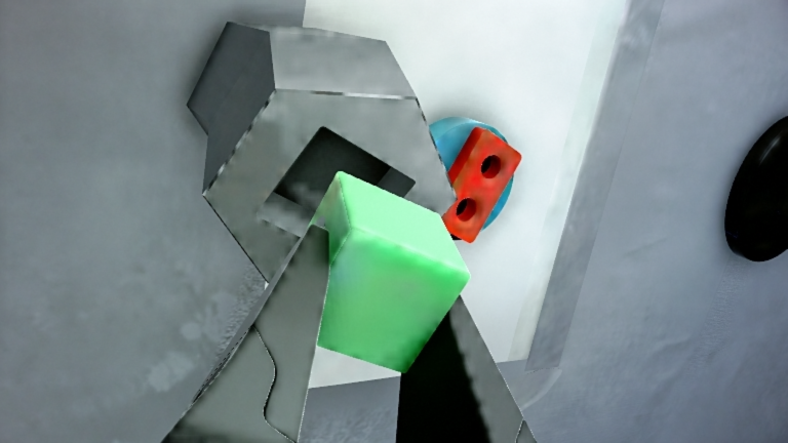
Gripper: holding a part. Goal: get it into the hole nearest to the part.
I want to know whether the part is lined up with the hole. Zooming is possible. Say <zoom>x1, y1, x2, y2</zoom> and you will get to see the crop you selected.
<zoom>180, 50, 550, 420</zoom>
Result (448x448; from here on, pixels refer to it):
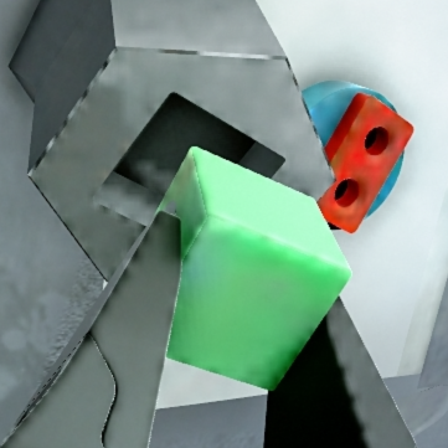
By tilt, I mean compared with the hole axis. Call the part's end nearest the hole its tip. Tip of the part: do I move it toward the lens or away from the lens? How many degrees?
Toward the lens, 7°
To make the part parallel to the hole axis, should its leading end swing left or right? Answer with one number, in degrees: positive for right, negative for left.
0
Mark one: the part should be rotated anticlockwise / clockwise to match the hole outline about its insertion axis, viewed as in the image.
clockwise
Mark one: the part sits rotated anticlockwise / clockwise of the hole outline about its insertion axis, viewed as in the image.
anticlockwise
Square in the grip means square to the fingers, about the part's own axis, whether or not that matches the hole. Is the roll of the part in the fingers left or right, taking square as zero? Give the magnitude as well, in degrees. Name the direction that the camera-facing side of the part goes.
1 degree left
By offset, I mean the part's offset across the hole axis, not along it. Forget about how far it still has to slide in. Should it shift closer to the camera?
Yes
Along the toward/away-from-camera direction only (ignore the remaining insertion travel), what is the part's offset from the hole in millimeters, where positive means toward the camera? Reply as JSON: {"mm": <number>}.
{"mm": -2}
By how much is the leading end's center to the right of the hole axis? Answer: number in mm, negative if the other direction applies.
4
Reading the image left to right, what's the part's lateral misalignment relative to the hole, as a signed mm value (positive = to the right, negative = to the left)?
+4 mm
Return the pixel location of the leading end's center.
[222, 229]
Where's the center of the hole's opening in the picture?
[190, 179]
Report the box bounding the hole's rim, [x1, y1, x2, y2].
[90, 90, 287, 255]
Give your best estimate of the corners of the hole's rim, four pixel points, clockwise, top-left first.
[171, 90], [287, 159], [206, 255], [90, 199]
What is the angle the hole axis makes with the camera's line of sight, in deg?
34
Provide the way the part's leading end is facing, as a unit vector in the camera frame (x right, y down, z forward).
[-0.17, -0.46, 0.87]
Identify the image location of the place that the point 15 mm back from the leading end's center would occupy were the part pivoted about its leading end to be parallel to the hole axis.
[235, 279]
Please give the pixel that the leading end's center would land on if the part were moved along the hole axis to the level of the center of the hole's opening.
[210, 182]
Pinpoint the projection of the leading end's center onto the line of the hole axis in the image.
[200, 225]
